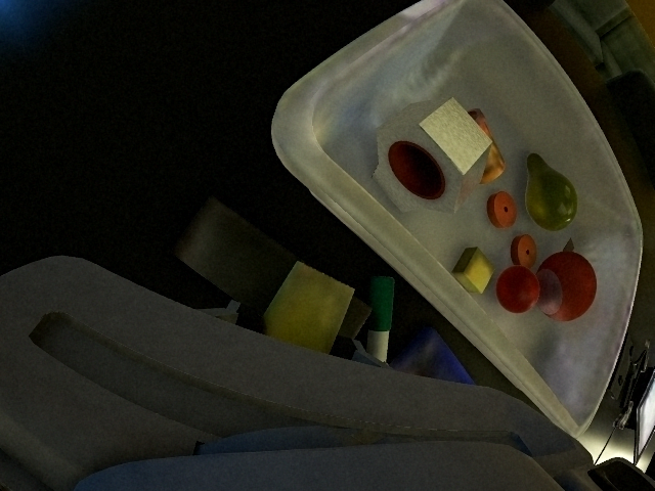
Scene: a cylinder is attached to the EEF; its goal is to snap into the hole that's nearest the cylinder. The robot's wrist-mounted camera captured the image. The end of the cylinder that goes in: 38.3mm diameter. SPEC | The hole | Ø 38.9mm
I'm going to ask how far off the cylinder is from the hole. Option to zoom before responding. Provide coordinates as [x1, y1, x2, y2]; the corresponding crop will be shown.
[140, 101, 530, 491]
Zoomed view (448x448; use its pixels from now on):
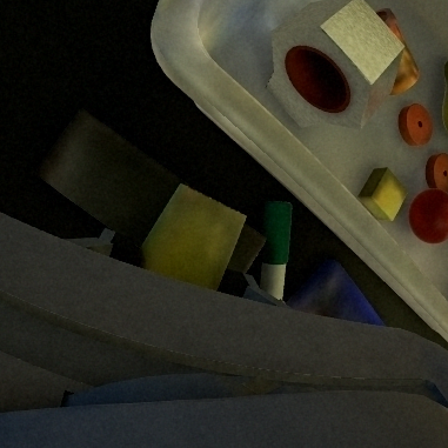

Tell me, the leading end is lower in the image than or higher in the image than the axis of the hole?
Lower

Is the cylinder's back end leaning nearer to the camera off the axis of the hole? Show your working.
If it were straight, the cylinder would be seen about 80° from end-on
It's seen about 91° from end-on
Its back end leans 91 - 80 = 11° further from the camera, so its leading end points nearer to the camera
=> No

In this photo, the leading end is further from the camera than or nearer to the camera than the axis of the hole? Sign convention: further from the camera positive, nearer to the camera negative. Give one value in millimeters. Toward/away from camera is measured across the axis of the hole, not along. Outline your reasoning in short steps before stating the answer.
Leading end at (213, 199), hole at (316, 80)
Gap along the axis ≈ 86.5 mm
Pushed straight in, it lands at (331, 85)
Its miss has a component of 7.8 px nearer to the camera
Scale that way ≈ 1.1 px/mm
Offset = 7.8 / 1.1 = 7.1 mm
=> -7.1

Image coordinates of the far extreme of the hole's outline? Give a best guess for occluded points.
(302, 94)

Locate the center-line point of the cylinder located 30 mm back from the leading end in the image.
(183, 260)

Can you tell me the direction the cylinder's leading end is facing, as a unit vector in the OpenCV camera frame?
[0.45, -0.89, 0.08]

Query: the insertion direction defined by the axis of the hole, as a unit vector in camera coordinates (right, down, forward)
[0.71, -0.66, 0.24]

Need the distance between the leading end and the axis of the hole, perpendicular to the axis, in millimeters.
10.2 mm
